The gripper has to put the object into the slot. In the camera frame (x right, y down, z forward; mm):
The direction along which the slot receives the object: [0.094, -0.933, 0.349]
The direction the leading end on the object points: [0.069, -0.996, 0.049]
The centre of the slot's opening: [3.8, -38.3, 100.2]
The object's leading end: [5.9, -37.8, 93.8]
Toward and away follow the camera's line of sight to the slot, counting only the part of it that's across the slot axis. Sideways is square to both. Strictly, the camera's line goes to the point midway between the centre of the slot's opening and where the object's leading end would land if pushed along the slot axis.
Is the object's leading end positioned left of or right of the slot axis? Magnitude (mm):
Right, 2 mm
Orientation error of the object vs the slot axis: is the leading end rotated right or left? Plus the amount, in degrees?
Left, 1.5 deg
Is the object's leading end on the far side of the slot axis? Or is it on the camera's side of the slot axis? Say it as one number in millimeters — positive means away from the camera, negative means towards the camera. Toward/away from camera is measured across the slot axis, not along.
-6
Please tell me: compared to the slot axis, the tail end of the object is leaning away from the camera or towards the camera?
Away
